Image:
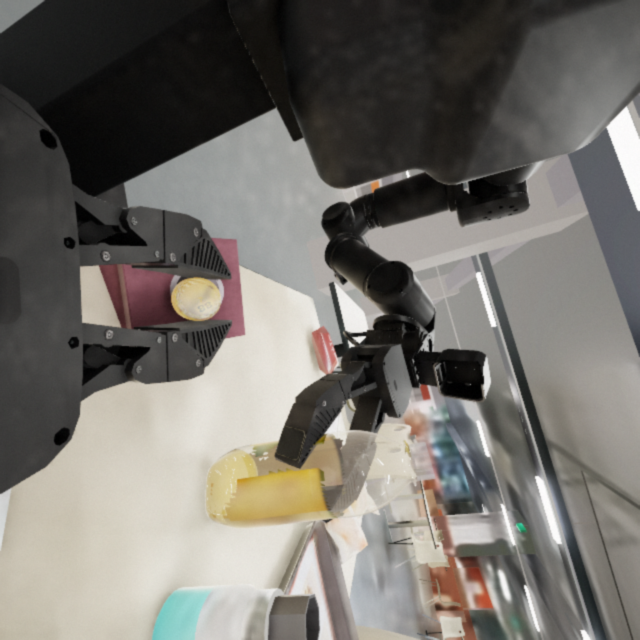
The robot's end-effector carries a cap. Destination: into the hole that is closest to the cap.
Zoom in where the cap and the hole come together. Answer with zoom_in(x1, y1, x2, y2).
zoom_in(130, 250, 240, 360)
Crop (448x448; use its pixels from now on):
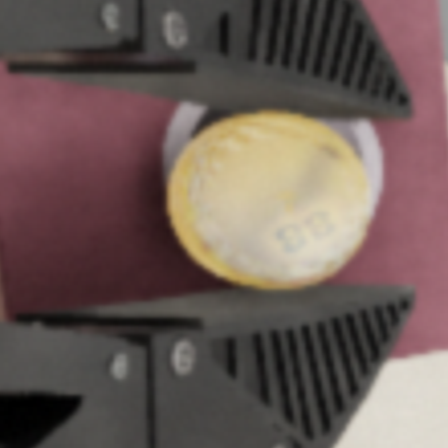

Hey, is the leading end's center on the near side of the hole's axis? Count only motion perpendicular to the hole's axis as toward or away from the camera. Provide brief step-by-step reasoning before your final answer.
Leading end at [263, 200], hole at [279, 167]
Gap along the axis ≈ 13.0 mm
Pushed straight in, it lands at [241, 199]
Its miss has a component of 40.1 px to the near side
Scale that way ≈ 5.48 px/mm
Offset = 40.1 / 5.48 = 7.3 mm
So: Yes

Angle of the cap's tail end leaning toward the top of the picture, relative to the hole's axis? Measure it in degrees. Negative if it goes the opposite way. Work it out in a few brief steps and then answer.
Leading end at [263, 200]
10 mm back along its center line: [274, 200]
If it were straight, that would be at [281, 201]
The difference has a component of 0.5 px toward the top of the picture
At about 5.76 px/mm, that's 0.5 / 5.76 = 0.1 mm
Its tail end leans asin(0.1 / 10) = 1° that way, so its leading end points toward the bottom of the picture
So: +1
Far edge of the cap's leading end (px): [350, 199]
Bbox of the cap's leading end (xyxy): [167, 115, 350, 285]
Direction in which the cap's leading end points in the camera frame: [-0.57, -0.07, 0.82]
